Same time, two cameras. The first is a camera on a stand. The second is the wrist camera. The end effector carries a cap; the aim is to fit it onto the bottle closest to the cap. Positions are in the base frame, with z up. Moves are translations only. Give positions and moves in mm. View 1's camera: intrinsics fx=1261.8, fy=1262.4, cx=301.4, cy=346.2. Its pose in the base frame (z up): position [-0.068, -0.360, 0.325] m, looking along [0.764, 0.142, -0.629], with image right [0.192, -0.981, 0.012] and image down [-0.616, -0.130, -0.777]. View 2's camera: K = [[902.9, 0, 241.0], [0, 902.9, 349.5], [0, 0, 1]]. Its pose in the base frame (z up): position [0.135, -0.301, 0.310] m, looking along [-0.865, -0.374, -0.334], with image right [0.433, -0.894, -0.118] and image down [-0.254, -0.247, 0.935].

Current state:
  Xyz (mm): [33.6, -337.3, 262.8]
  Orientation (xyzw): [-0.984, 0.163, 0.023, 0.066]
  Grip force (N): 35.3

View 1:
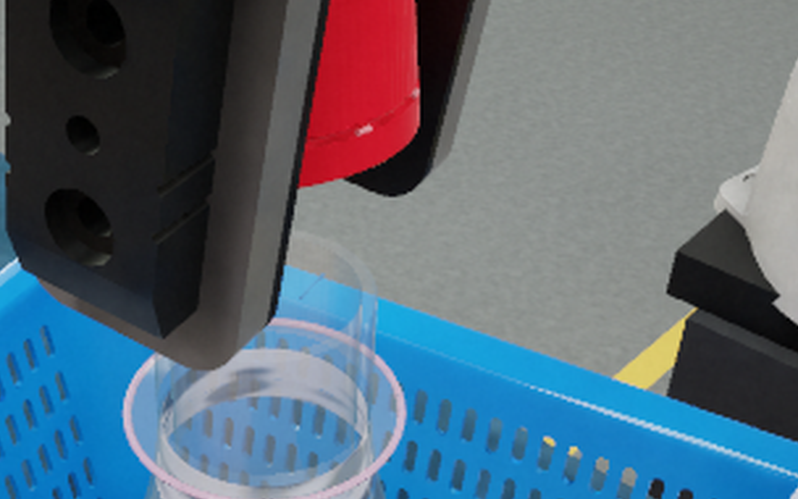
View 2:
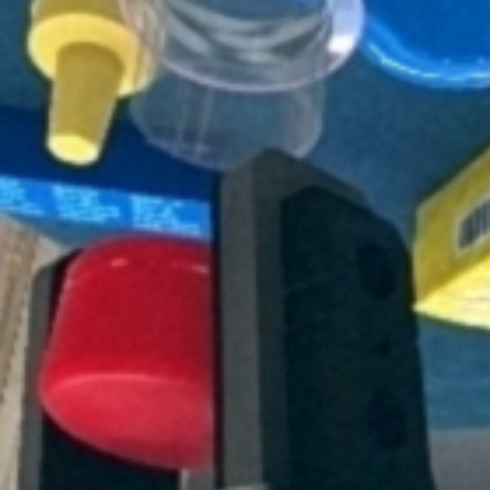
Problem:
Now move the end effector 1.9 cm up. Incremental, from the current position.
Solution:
[0.0, 0.0, 19.0]
